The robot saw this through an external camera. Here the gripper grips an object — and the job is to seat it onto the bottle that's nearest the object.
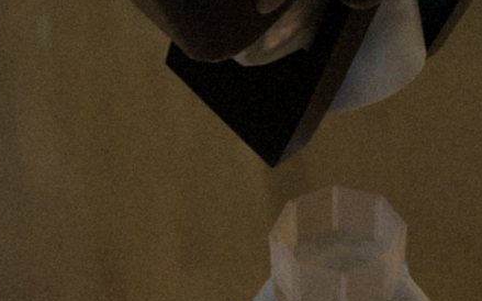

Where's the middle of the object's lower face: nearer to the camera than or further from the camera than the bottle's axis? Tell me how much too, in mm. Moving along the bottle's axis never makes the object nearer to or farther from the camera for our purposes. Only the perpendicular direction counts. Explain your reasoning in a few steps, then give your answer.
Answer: Bottom at x=334, y=71, bottle at x=339, y=229
Gap along the axis ≈ 30.3 mm
Pushed straight on, it lands at x=334, y=217
Its miss has a component of 12.1 px further from the camera
Scale that way ≈ 3.97 px/mm
Offset = 12.1 / 3.97 = 3.0 mm
Final answer: 3.0 mm further
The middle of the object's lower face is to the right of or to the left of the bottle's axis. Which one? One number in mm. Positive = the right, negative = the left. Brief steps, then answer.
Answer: Bottom at x=334, y=71, bottle at x=339, y=229
Gap along the axis ≈ 30.3 mm
Pushed straight on, it lands at x=334, y=217
Its miss has a component of 4.9 px to the left
Scale that way ≈ 5.91 px/mm
Offset = 4.9 / 5.91 = 0.8 mm
Final answer: -0.8
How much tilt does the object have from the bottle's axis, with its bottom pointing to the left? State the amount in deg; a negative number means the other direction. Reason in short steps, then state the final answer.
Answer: Bottom at x=334, y=71
10 mm back along its center line: x=320, y=9
If it were straight, that would be at x=333, y=12
The difference has a component of 13.4 px to the left
At about 7.13 px/mm, that's 13.4 / 7.13 = 1.9 mm
Its top leans asin(1.9 / 10) = 11° that way, so its bottom points to the right
Final answer: -11
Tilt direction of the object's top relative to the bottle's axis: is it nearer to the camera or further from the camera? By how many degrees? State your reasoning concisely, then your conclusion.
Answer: If it were straight, the object would be seen about 57° from end-on
It's seen about 64° from end-on
Its top leans 64 - 57 = 7° further from the camera, so its bottom points nearer to the camera
Final answer: 7 deg further
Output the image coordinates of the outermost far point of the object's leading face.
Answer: x=335, y=32
